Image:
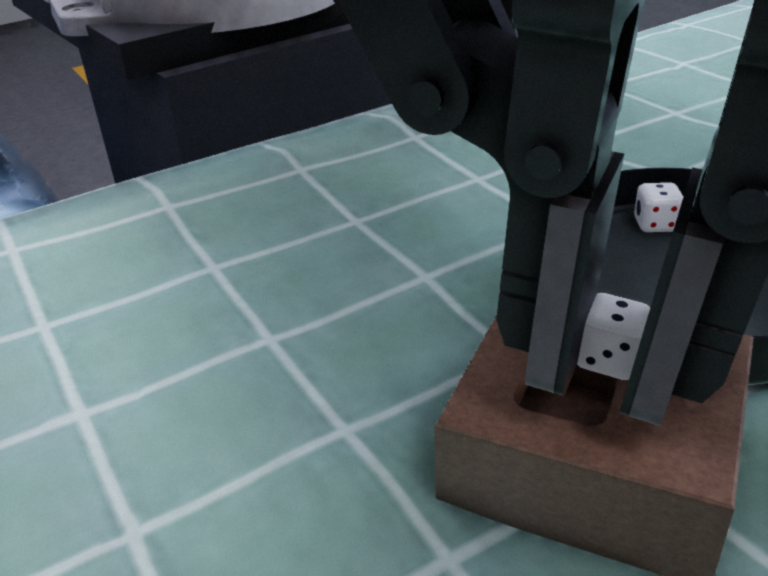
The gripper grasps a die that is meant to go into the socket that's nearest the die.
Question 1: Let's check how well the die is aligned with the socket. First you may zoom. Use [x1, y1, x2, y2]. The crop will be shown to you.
[450, 260, 750, 560]
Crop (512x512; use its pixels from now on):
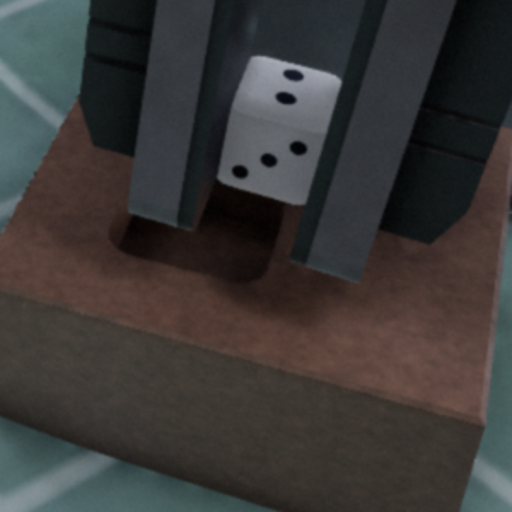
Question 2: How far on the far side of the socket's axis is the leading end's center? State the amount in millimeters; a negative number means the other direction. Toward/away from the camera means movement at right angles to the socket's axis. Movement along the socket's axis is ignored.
+2.6
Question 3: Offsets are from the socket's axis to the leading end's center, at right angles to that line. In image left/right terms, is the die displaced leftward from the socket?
No
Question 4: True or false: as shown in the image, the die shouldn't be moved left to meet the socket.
False
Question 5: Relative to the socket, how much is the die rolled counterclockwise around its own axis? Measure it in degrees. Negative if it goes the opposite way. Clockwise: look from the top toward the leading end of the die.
+1
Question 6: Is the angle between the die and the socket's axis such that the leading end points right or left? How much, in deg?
left, 5°
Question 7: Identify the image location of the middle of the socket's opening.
(198, 217)
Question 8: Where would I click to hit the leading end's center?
(268, 170)
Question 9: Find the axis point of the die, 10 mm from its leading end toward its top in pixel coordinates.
(287, 97)
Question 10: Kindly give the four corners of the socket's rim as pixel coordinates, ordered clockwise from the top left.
(143, 153), (292, 188), (261, 289), (100, 247)
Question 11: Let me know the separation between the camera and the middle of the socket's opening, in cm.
15.3 cm
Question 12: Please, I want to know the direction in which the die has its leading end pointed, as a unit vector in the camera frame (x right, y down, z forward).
[-0.03, 0.82, 0.57]
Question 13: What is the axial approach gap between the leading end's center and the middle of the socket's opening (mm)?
5.8 mm
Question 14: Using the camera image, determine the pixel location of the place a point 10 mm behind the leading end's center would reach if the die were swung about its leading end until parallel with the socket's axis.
(278, 97)
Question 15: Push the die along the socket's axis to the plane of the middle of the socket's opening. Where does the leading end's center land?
(262, 211)
